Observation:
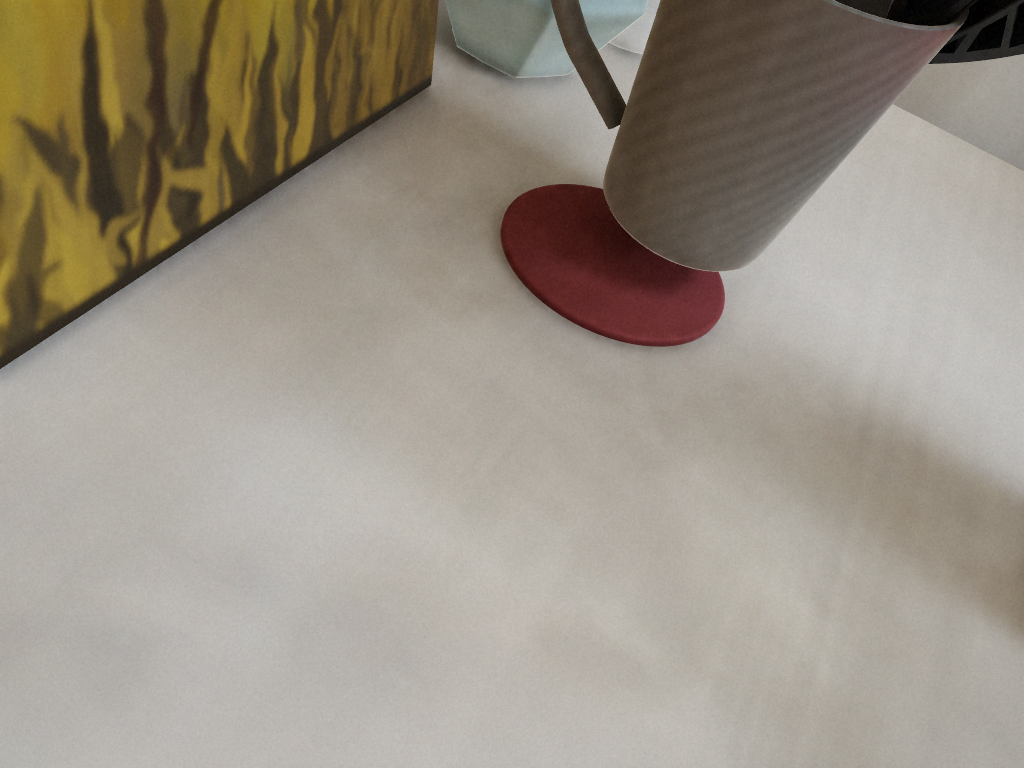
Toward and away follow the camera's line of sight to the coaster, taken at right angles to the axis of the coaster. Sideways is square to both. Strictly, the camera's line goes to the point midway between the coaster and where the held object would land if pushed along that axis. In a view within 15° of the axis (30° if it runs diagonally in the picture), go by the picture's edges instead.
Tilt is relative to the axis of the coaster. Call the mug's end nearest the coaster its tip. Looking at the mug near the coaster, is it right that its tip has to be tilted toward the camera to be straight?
Yes
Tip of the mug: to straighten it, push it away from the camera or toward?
Toward
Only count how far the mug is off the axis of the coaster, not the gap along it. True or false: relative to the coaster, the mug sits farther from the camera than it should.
True
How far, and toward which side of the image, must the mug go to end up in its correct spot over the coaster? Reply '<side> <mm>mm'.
left 14.5mm
